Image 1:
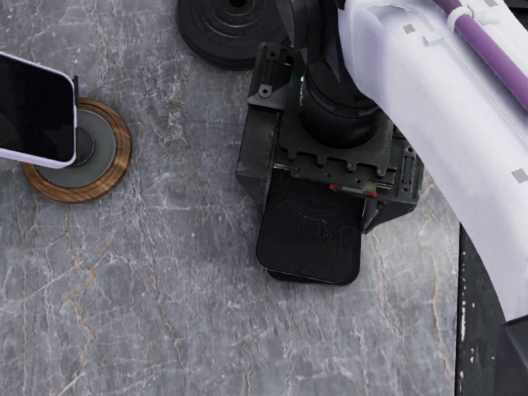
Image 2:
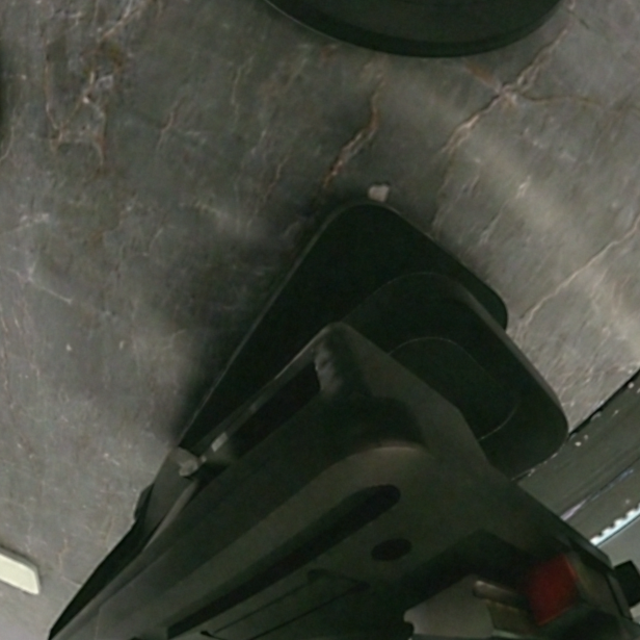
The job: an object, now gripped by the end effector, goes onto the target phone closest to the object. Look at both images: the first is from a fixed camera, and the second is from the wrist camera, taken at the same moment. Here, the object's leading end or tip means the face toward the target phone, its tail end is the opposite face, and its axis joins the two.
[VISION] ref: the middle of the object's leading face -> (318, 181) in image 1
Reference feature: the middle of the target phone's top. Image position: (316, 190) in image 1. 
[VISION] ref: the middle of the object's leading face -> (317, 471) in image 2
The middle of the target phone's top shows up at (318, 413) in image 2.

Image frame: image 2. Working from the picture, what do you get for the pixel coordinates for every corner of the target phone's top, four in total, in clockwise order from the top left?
(358, 193), (521, 321), (292, 534), (160, 478)
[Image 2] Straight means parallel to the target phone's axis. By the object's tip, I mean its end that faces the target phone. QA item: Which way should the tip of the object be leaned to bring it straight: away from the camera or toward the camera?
The tip should be leaned 8° away from the camera.
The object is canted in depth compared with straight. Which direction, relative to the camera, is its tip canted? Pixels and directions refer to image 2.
Toward the camera
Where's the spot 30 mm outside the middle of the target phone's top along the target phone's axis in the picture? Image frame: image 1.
(318, 179)
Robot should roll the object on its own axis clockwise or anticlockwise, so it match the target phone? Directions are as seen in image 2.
anticlockwise
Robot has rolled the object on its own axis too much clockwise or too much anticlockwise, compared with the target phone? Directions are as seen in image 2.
clockwise
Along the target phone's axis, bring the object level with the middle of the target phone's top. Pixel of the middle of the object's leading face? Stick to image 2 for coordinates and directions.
(317, 415)
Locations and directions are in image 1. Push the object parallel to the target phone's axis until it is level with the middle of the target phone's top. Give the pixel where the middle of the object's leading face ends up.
(316, 191)
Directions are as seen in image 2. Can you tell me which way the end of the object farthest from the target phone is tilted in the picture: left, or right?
Left
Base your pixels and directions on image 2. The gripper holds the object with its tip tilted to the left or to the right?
The tip is tilted to the right.
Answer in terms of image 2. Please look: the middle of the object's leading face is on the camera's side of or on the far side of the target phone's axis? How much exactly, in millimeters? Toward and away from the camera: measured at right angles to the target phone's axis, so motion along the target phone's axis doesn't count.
Far side, 1 mm
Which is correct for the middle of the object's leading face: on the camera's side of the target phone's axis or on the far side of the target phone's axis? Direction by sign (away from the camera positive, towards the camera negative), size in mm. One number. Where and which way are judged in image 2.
1
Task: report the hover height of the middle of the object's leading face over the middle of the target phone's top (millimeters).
29 mm
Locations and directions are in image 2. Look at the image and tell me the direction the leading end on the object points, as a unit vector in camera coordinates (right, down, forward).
[0.09, -0.68, 0.72]
